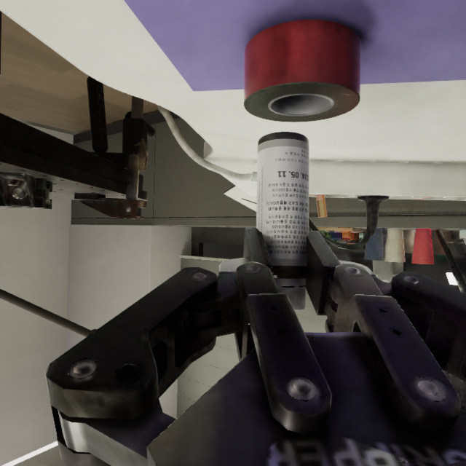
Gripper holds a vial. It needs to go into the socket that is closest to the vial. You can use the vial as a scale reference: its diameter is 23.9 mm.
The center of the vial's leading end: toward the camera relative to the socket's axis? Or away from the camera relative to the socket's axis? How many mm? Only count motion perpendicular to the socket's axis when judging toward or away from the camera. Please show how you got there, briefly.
Leading end at (283, 139), socket at (300, 105)
Gap along the axis ≈ 14.6 mm
Pushed straight in, it lands at (284, 108)
Its miss has a component of 2.0 px away from the camera
Scale that way ≈ 0.73 px/mm
Offset = 2.0 / 0.73 = 2.7 mm
Answer: 2.7 mm away

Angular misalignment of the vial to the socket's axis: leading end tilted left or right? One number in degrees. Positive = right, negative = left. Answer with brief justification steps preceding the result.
Leading end at (283, 139)
50 mm back along its center line: (282, 245)
If it were straight, that would be at (280, 245)
The difference has a component of 1.8 px right
At about 2.17 px/mm, that's 1.8 / 2.17 = 0.8 mm
Its rear end leans asin(0.8 / 50) = 1° that way, so its leading end points left
Answer: -1

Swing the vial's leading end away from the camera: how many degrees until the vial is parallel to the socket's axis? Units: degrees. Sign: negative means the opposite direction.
-5

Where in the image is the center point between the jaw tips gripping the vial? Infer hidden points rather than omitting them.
(280, 249)

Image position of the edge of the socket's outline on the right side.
(330, 105)

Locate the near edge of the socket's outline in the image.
(301, 94)

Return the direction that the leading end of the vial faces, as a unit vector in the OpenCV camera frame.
[0.02, -1.00, 0.08]

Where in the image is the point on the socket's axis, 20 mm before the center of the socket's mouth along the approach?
(299, 149)

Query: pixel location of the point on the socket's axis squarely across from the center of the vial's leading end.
(299, 137)
